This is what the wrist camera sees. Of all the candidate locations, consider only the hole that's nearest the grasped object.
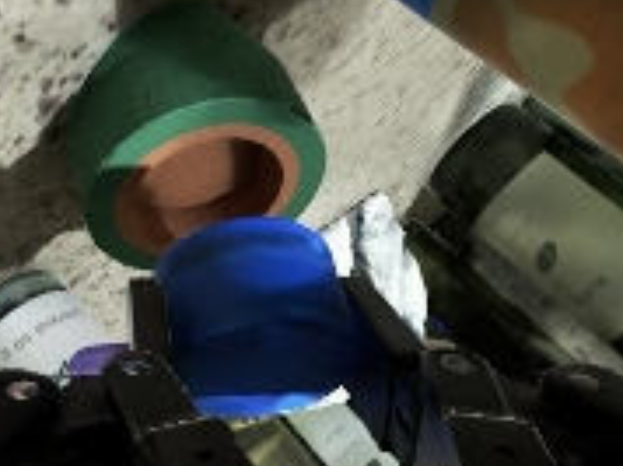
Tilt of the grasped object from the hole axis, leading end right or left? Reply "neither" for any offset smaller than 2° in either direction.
right
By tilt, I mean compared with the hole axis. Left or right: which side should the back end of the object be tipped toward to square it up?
Right
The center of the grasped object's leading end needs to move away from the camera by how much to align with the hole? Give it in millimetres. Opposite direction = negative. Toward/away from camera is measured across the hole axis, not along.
11
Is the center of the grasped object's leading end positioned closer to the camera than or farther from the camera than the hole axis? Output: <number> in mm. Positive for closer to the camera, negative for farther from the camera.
11
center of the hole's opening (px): (207, 197)
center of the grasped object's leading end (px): (240, 272)
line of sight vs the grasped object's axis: 56°
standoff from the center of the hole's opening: 33 mm
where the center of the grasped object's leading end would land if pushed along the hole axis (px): (201, 170)
